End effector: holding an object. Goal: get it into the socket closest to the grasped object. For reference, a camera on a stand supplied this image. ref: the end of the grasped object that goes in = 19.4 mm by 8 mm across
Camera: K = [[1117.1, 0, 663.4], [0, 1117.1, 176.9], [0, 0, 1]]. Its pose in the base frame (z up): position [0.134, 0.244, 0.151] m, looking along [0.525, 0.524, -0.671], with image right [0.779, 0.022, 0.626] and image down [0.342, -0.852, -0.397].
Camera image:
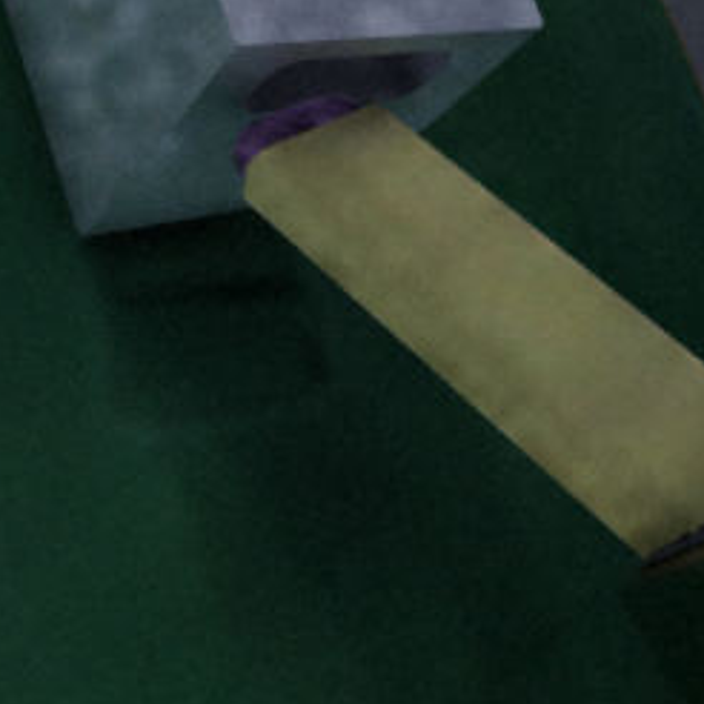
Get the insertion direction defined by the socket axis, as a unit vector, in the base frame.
[-0.52, 0.86, 0.00]
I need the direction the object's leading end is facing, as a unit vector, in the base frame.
[-0.62, 0.63, -0.47]
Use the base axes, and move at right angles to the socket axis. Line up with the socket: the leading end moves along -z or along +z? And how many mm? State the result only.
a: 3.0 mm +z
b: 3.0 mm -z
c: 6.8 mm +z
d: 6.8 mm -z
a
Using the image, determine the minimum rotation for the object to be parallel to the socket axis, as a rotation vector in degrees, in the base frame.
[24, 15, -12]
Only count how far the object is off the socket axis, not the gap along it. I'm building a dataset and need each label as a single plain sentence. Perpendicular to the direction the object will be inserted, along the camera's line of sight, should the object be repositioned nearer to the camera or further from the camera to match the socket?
It should be repositioned further from the camera.
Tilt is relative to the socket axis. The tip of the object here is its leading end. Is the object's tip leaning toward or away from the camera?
It's leaning away from the camera.
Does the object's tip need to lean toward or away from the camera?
It needs to lean toward the camera.
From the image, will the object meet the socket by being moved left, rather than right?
No
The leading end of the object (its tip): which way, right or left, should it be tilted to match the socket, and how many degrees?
Right, 25°
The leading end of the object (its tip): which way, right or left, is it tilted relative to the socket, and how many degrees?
Left, 25°
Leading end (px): x=282, y=123
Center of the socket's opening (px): x=352, y=81
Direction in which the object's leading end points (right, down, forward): [-0.76, -0.57, 0.32]
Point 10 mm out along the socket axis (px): x=380, y=156
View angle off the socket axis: 70 degrees
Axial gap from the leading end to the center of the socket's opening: 3.0 mm
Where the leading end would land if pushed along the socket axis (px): x=273, y=99
